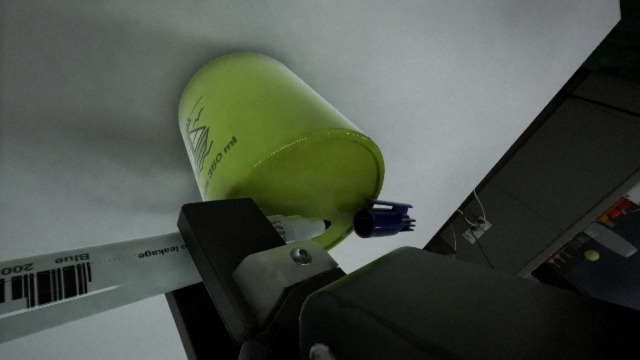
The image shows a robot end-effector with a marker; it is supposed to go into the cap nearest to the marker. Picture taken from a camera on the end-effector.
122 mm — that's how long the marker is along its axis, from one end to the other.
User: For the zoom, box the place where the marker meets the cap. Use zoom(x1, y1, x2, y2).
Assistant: zoom(250, 140, 400, 290)
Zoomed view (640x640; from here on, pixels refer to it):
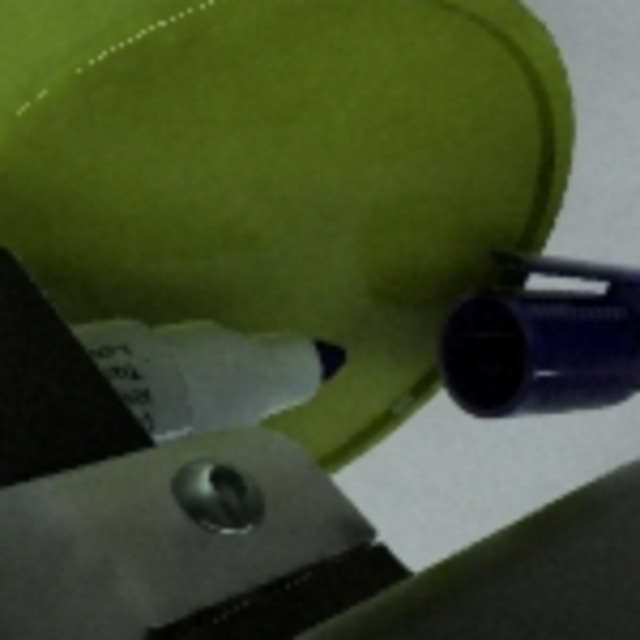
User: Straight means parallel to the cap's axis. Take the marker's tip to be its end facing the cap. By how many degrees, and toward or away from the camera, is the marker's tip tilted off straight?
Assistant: 7 degrees, away from the camera.
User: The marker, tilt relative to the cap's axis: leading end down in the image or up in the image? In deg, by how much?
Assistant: up, 8°
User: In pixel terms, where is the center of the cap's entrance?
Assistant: x=482, y=352
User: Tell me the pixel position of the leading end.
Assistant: x=342, y=355
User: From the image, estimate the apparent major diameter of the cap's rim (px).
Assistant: 113 px
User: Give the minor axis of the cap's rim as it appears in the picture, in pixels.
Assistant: 85 px
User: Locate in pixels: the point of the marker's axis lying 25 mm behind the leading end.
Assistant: x=162, y=398
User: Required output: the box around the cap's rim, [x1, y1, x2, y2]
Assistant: [441, 296, 527, 409]
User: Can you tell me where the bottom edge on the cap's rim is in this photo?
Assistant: x=485, y=409
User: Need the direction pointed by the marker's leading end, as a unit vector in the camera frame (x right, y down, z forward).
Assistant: [0.67, -0.03, 0.74]
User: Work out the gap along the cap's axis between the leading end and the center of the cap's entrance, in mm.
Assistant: 23.0 mm
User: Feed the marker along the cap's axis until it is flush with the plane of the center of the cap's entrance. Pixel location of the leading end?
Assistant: x=485, y=352
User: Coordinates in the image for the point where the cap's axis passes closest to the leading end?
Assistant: x=340, y=356
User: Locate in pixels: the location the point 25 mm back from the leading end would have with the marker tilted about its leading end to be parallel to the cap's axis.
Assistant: x=140, y=360
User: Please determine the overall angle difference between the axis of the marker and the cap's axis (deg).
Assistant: 10°
